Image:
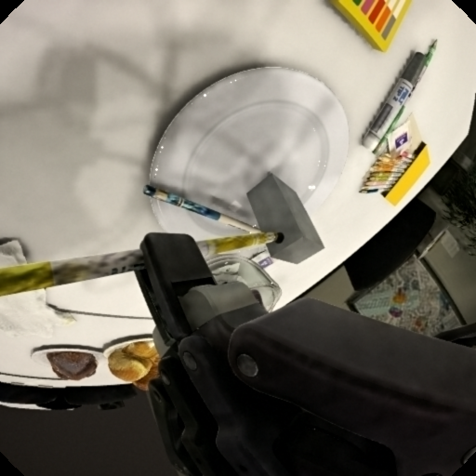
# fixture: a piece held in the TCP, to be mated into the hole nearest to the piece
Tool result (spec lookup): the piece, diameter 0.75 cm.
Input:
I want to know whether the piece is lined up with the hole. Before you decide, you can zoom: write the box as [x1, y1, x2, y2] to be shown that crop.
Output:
[230, 160, 330, 260]
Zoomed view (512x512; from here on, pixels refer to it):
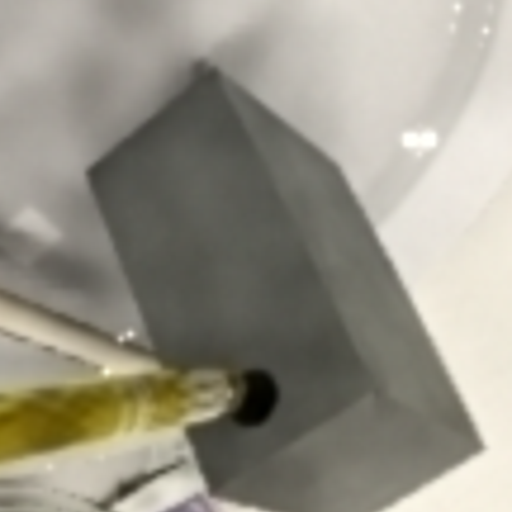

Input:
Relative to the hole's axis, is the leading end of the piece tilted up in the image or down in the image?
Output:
up

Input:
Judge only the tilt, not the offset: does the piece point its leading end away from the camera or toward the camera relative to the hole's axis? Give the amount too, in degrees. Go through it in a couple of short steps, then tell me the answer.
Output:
Leading end at (225, 387)
30 mm back along its center line: (114, 407)
If it were straight, that would be at (91, 332)
The difference has a component of 41.5 px toward the camera
At about 6.29 px/mm, that's 41.5 / 6.29 = 6.6 mm
Its rear end leans asin(6.6 / 30) = 13° that way, so its leading end points away from the camera
So: away, 13°

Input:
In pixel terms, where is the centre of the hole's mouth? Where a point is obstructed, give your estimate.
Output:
(252, 398)

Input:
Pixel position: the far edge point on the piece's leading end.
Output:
(204, 380)

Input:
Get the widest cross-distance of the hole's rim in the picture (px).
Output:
61 px

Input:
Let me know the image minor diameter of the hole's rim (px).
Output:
50 px

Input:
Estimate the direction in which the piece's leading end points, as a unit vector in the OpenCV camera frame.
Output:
[0.57, -0.08, 0.82]

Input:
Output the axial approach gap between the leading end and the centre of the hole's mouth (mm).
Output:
7.6 mm

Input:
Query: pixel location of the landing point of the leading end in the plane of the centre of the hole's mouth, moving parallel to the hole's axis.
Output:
(253, 399)

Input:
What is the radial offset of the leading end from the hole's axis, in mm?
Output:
0.3 mm
